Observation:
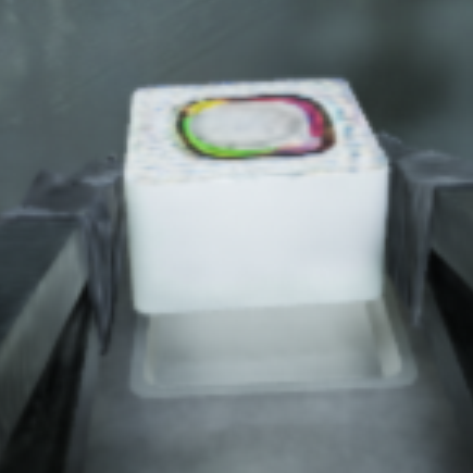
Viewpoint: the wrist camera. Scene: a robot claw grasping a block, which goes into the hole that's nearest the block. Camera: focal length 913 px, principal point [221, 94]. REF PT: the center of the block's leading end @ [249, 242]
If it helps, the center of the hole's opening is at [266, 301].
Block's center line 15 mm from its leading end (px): [248, 162]
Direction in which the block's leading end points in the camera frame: [0.02, 0.92, 0.39]
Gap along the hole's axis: 11 mm
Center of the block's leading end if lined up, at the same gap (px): [265, 248]
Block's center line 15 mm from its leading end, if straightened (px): [248, 163]
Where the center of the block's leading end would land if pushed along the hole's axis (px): [250, 295]

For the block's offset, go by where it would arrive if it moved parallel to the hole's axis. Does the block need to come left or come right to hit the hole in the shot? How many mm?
Right, 3 mm

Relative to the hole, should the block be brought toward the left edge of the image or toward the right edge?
It should be brought toward the right edge.

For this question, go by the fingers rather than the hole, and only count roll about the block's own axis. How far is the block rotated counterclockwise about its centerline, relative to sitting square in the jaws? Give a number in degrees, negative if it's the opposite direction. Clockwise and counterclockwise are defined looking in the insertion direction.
1

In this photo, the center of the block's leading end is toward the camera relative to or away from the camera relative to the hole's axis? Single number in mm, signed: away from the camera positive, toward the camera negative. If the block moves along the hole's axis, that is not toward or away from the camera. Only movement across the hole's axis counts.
2

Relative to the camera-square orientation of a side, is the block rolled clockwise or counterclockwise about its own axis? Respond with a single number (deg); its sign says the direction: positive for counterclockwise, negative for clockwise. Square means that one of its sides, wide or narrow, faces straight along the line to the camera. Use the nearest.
5
